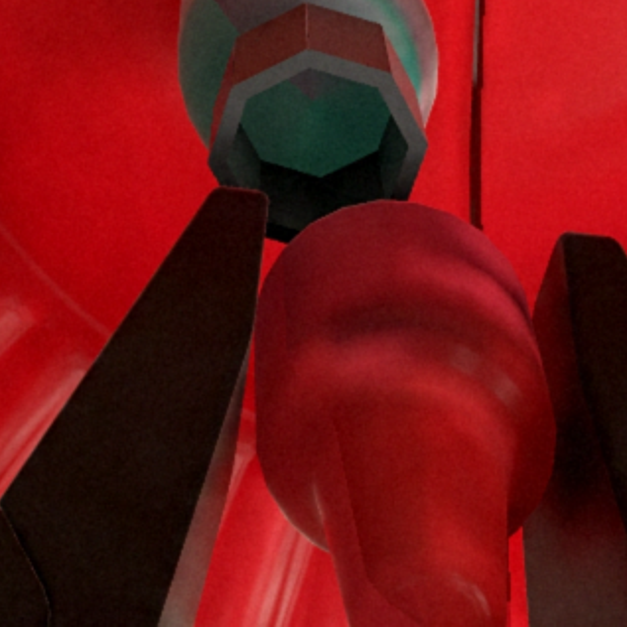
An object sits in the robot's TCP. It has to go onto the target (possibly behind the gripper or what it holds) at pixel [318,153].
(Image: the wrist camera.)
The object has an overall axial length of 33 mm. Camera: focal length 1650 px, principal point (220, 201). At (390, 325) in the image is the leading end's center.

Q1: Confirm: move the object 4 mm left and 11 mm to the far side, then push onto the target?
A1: Not yet. That move goes the wrong way. Swing the object's tail end 2.3 degrees right and 3.7 degrees to the near side, pivoting on its leading end. Shift the object 4 mm left and 11 mm to the near side. Then slide it straight on.
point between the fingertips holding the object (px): (386, 254)
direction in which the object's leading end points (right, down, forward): [0.06, -0.44, 0.89]
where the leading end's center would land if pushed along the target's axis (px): (383, 276)
